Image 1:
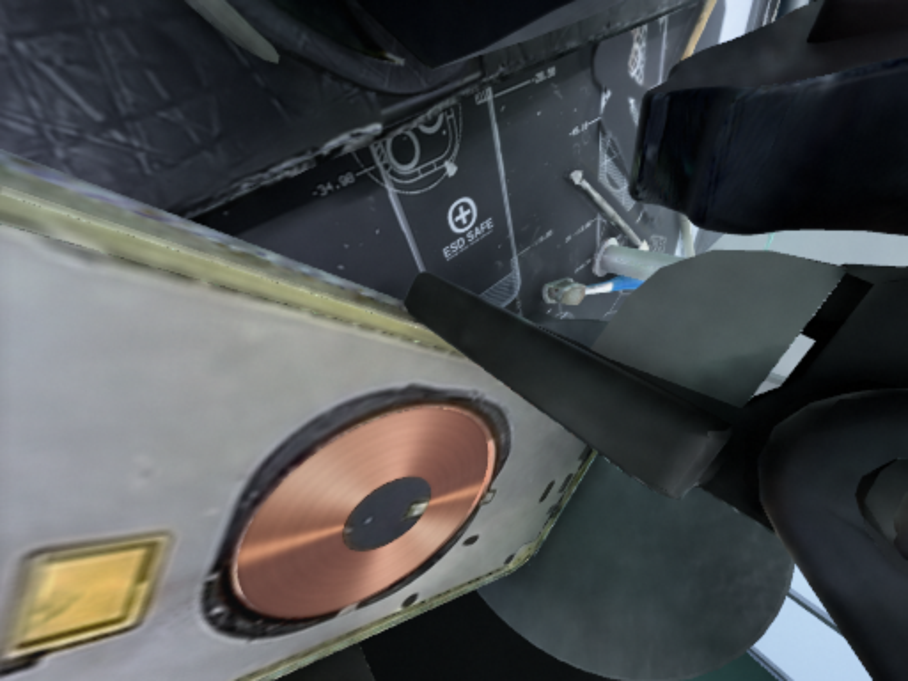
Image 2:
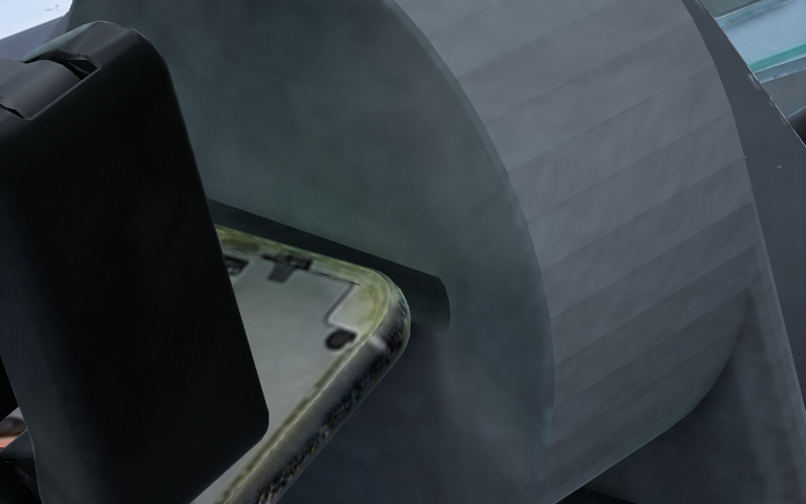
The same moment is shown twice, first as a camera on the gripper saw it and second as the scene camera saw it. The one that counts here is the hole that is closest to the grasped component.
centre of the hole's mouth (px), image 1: (565, 476)
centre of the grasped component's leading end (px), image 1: (569, 477)
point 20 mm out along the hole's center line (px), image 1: (554, 490)
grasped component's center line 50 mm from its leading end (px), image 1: (474, 490)
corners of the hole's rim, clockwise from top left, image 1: (606, 377), (634, 392), (524, 572), (502, 551)
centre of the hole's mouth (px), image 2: (281, 248)
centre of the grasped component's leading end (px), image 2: (262, 245)
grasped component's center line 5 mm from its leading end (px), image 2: (244, 265)
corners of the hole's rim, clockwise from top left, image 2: (131, 171), (446, 280), (453, 336), (139, 221)
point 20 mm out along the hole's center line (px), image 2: (190, 295)
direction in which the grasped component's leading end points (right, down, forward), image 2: [0.58, -0.65, 0.49]
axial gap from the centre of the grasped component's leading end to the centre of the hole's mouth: 0.27 cm
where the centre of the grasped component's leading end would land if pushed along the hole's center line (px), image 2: (274, 239)
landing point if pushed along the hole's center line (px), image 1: (570, 475)
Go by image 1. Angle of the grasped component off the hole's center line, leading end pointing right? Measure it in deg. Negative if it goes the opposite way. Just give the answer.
18
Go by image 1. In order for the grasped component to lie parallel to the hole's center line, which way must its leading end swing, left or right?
left
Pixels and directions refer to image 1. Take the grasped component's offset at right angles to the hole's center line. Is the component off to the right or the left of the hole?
It's off to the right.
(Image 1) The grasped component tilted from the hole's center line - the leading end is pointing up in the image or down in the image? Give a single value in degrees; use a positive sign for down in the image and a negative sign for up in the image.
6
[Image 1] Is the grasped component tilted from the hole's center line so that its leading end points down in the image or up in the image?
down
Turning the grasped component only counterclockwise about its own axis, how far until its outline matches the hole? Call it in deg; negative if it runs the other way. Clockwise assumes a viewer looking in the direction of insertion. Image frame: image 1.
1
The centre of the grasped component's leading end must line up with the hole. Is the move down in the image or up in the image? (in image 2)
down
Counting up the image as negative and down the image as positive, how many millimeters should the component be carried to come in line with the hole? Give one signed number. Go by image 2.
+1.9 mm
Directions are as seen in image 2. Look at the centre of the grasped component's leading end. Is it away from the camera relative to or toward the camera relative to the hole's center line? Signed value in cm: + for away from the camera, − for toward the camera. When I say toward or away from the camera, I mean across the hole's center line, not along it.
0.06
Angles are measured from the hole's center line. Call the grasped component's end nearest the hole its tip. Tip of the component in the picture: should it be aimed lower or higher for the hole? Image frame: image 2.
lower
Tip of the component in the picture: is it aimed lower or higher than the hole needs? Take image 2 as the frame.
higher
